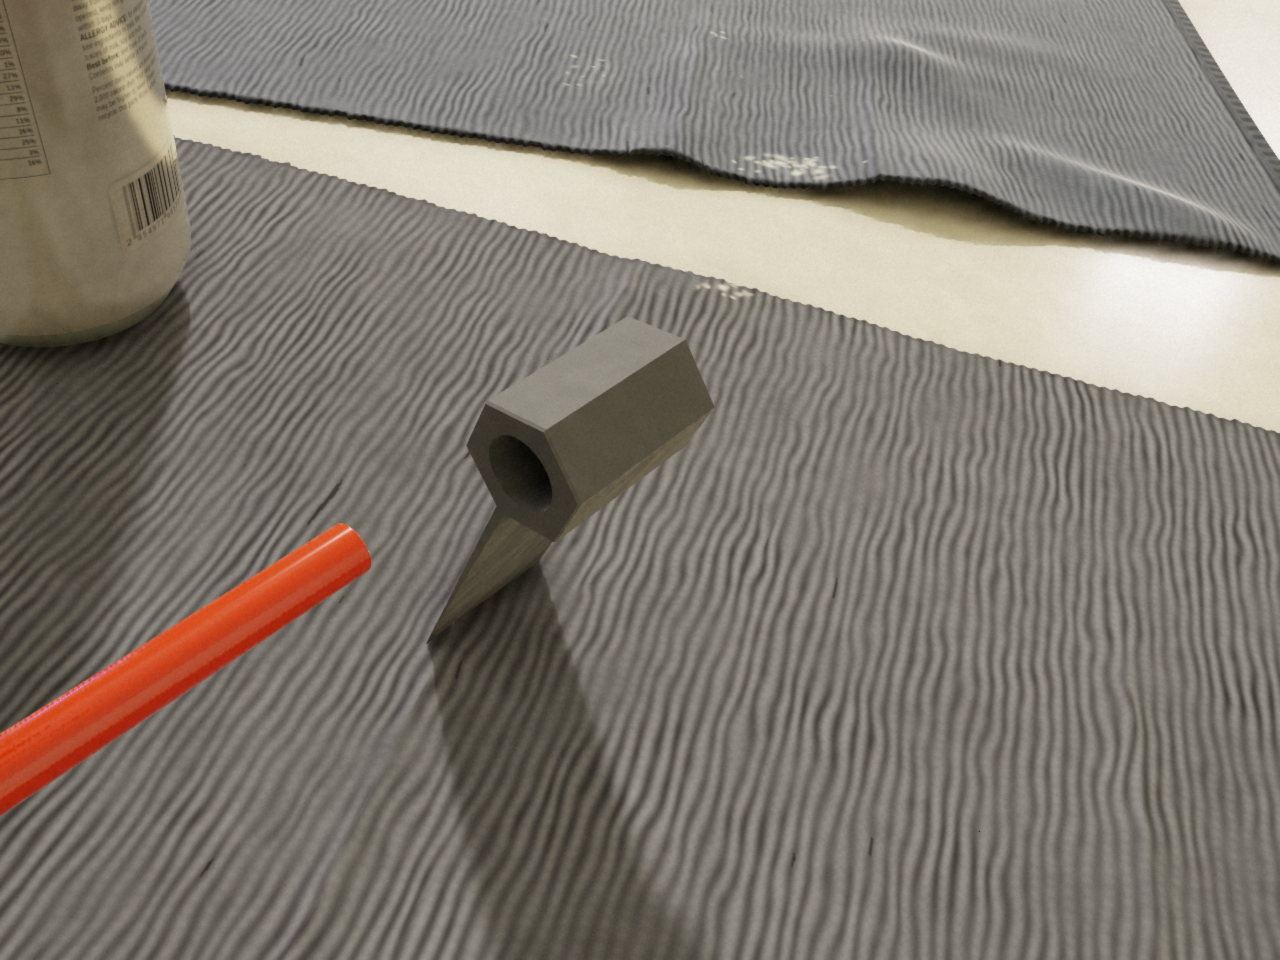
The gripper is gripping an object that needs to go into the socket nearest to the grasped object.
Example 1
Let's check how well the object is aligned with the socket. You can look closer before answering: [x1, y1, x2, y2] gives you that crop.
[100, 290, 620, 810]
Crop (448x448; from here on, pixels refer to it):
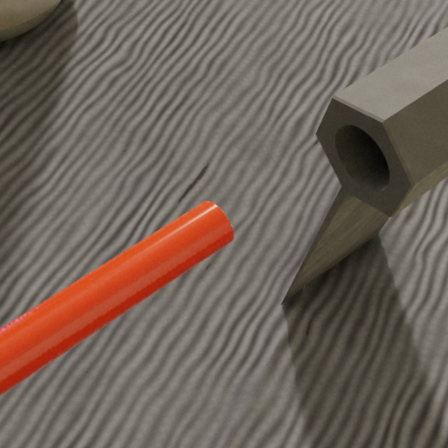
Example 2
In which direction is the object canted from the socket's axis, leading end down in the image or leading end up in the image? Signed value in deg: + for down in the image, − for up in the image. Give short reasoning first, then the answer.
Leading end at [218, 221]
20 mm back along its center line: [105, 293]
If it were straight, that would be at [105, 294]
The difference has a component of 0.0 px down in the image
At about 7.14 px/mm, that's 0.0 / 7.14 = 0.0 mm
Its tail end leans asin(0.0 / 20) = 0° that way
Answer: 0
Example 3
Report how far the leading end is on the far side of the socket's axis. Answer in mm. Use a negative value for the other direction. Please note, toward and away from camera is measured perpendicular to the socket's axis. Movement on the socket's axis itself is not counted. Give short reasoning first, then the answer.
Leading end at [218, 221], socket at [361, 158]
Gap along the axis ≈ 26.9 mm
Pushed straight in, it lands at [344, 139]
Its miss has a component of 3.9 px away from the camera
Scale that way ≈ 3.11 px/mm
Offset = 3.9 / 3.11 = 1.3 mm
Answer: 1.3
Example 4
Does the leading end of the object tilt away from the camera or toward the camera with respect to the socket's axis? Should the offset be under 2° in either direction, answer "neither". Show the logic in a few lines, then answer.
If it were straight, the object would be seen about 67° from end-on
It's seen about 66° from end-on
Its tail end leans 67 - 66 = 1° toward the camera, so its leading end points away from the camera
Answer: neither
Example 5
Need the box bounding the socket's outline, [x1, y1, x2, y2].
[335, 124, 389, 191]
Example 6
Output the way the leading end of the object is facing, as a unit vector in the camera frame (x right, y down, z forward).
[0.64, -0.47, 0.61]
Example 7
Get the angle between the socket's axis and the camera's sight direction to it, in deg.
58
